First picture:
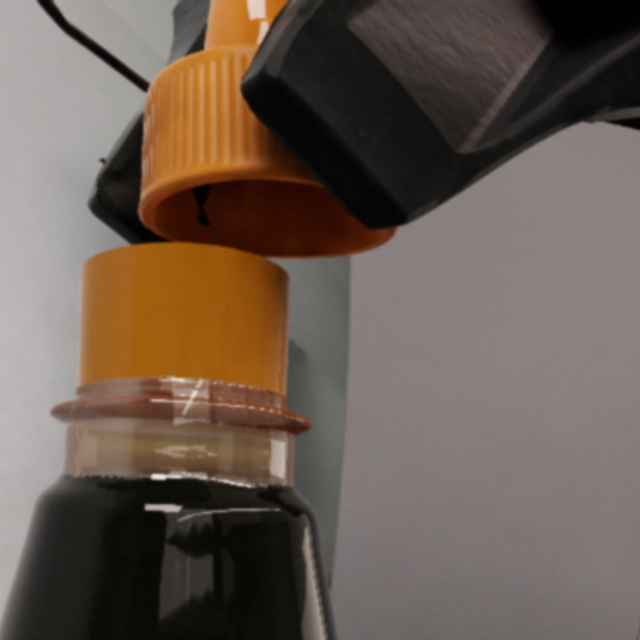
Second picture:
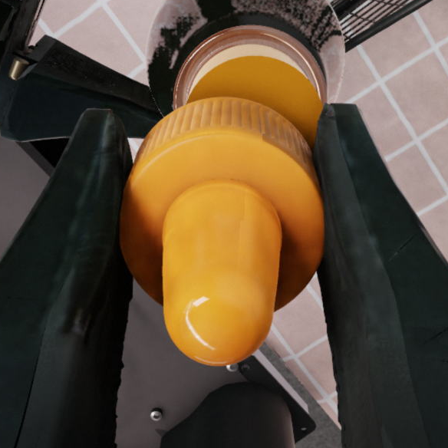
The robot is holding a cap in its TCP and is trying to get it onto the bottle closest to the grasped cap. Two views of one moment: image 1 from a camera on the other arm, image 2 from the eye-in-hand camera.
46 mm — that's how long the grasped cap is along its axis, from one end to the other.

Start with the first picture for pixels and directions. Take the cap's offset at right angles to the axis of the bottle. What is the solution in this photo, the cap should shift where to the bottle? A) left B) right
A
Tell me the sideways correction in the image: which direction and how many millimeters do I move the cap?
Left, 10.0 mm
